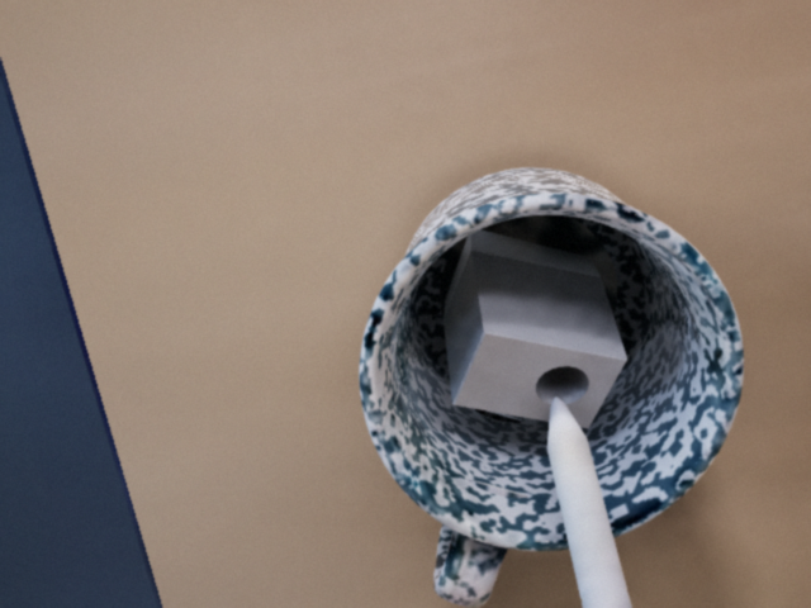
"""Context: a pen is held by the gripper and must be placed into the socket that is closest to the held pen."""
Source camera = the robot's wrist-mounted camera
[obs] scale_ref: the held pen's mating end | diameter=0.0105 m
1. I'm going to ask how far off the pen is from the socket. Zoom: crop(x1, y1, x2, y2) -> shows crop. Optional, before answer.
crop(440, 330, 650, 540)
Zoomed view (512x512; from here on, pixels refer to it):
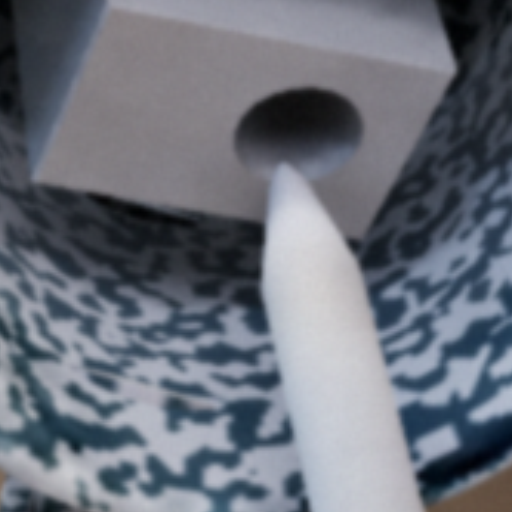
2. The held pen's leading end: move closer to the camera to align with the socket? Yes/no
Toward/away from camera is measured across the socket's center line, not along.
Yes
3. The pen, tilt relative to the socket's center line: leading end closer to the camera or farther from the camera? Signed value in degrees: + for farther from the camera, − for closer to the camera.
-4
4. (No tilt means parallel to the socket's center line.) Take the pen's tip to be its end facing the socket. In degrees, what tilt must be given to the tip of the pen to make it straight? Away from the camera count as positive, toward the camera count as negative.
+4°
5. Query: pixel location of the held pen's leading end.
x=283, y=166
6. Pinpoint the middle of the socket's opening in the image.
x=298, y=136
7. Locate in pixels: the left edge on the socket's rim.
x=234, y=150
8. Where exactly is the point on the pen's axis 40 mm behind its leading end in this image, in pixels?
x=358, y=473
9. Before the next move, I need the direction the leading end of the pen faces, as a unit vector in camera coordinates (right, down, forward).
[-0.07, -0.68, 0.73]
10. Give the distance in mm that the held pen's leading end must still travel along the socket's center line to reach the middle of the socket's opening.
1.1 mm
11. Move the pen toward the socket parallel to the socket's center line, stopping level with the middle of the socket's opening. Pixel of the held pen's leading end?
x=281, y=159
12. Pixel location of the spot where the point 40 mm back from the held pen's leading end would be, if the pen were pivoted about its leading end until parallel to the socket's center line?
x=348, y=456
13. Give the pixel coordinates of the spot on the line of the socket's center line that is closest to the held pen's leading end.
x=300, y=143
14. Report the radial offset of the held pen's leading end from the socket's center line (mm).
3.8 mm
